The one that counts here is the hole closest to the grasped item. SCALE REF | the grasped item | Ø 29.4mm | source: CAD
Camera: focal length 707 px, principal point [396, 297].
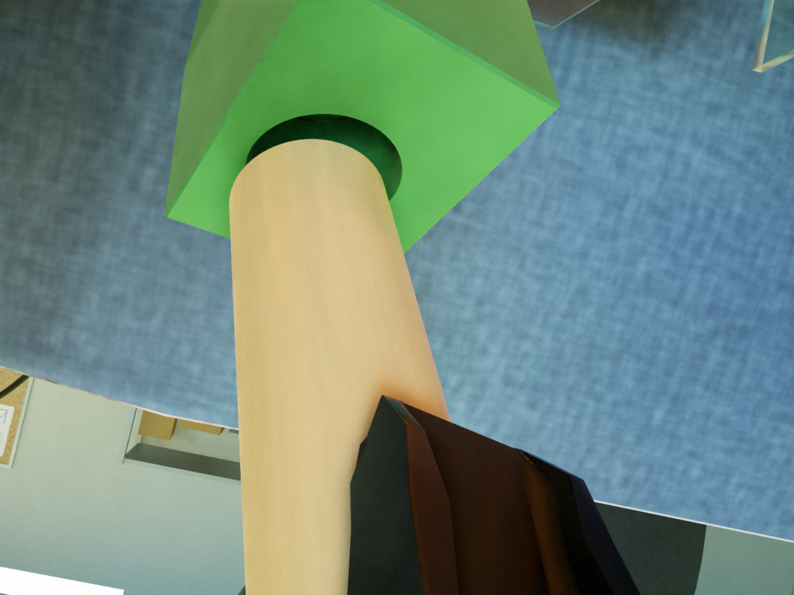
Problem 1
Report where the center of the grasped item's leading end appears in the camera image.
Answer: [308, 204]
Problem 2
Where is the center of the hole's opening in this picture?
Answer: [324, 175]
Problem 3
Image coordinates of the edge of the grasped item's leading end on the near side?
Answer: [305, 138]
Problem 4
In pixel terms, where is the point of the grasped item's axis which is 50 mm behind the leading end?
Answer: [345, 427]
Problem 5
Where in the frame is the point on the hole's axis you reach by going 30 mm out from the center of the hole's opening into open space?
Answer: [328, 301]
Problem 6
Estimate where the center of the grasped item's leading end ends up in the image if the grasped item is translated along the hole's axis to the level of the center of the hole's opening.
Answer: [308, 177]
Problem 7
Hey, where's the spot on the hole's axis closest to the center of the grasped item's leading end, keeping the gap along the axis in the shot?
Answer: [325, 202]
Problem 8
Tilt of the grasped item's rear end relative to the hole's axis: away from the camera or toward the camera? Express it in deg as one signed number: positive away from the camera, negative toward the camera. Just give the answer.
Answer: -8
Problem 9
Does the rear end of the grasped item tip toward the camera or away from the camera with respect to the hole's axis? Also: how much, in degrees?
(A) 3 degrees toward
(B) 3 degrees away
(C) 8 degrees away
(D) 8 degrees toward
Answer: D
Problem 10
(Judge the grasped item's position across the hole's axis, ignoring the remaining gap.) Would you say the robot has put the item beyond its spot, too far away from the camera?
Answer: Yes
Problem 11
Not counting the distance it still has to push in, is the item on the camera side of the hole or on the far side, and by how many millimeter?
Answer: On the far side, 1 mm.
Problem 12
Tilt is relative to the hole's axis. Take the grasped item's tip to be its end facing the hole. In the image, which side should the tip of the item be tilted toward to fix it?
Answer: Right
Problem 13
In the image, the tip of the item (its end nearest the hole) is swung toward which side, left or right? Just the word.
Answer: left
